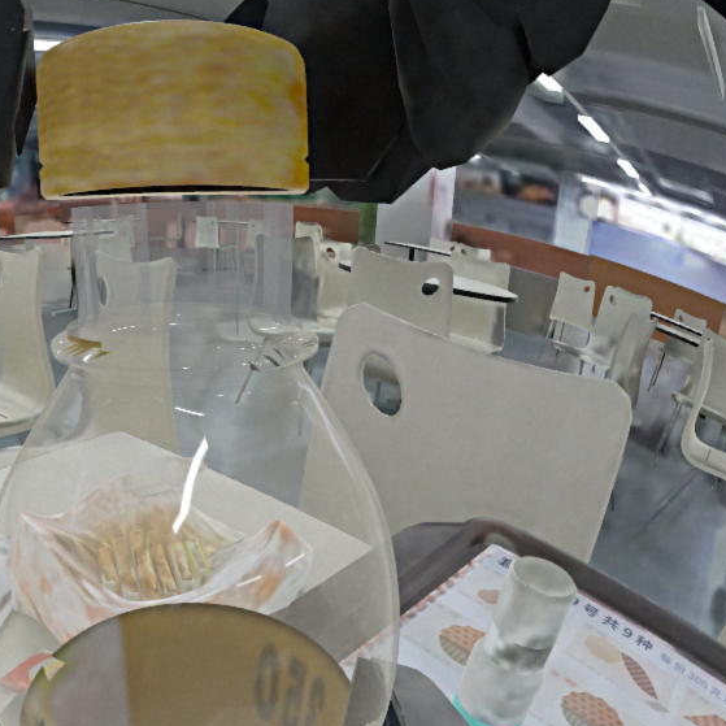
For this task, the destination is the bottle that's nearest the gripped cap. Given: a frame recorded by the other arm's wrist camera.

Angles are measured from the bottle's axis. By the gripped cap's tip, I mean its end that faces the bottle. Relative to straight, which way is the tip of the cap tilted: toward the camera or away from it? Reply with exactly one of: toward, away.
toward

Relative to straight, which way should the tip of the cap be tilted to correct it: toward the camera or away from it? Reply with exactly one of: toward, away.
away

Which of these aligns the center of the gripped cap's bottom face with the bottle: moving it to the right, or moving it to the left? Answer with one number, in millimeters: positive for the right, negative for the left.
0.6
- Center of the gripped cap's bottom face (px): (174, 190)
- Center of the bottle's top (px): (180, 200)
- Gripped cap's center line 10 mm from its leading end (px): (171, 108)
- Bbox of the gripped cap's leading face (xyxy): [42, 184, 308, 200]
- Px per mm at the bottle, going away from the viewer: 0.1
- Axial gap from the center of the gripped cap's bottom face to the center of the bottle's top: 1.2 mm
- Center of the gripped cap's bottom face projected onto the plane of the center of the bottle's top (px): (175, 200)
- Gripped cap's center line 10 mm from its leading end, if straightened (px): (172, 108)
